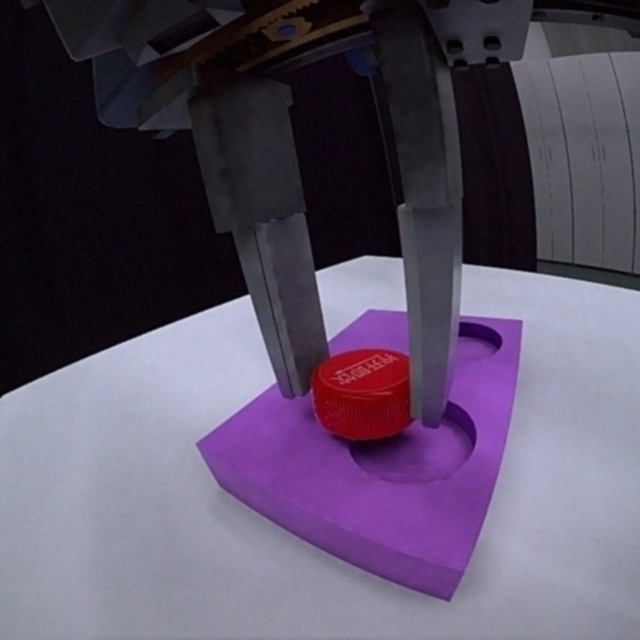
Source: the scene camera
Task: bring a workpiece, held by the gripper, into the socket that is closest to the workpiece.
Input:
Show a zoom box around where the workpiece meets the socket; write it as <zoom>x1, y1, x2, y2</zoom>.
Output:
<zoom>190, 200, 520, 530</zoom>
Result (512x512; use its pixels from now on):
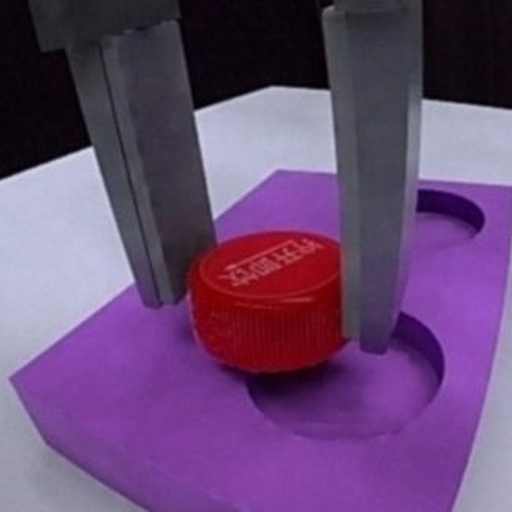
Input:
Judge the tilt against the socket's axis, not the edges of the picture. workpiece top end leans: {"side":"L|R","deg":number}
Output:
{"side":"R","deg":3}
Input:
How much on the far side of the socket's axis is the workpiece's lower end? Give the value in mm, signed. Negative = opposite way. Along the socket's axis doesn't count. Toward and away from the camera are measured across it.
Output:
6.9
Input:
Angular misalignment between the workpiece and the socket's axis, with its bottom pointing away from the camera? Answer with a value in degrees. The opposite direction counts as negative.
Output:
-5
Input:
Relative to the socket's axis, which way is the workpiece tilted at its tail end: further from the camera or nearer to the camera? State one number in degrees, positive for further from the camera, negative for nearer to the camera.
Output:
5
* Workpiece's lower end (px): (275,322)
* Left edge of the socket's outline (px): (244,370)
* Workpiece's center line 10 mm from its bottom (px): (273,273)
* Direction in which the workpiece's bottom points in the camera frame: [0.12, 0.95, 0.29]
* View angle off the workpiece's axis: 56°
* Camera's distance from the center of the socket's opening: 8.7 cm
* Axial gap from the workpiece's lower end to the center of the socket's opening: 5.1 mm
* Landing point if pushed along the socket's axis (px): (278,343)
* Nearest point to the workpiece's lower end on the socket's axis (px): (344,339)
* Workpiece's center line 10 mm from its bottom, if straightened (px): (269,276)
